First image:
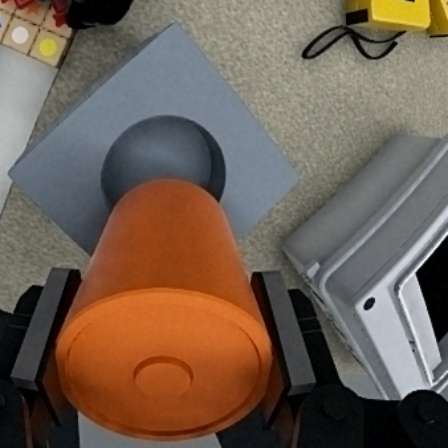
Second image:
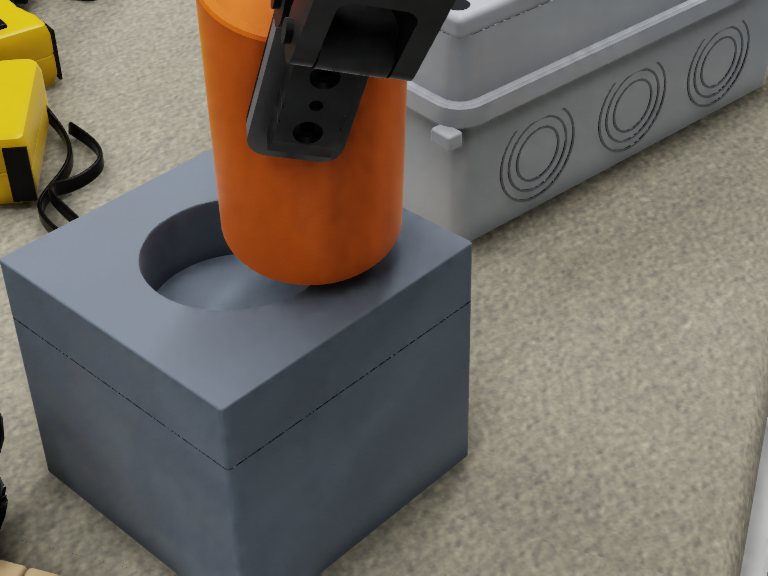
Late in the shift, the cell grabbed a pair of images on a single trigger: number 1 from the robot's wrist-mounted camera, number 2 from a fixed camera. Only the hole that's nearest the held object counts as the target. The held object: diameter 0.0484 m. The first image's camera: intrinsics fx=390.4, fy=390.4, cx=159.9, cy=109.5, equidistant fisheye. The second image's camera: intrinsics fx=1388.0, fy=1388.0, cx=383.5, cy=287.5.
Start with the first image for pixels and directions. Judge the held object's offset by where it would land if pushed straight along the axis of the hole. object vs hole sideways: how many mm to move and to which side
1.3 mm, right

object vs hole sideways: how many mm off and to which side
1.3 mm, left

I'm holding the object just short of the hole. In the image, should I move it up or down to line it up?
up

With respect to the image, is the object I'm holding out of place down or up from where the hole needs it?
down

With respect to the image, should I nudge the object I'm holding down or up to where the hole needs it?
up

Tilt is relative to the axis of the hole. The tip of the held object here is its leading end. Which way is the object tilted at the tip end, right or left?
Right
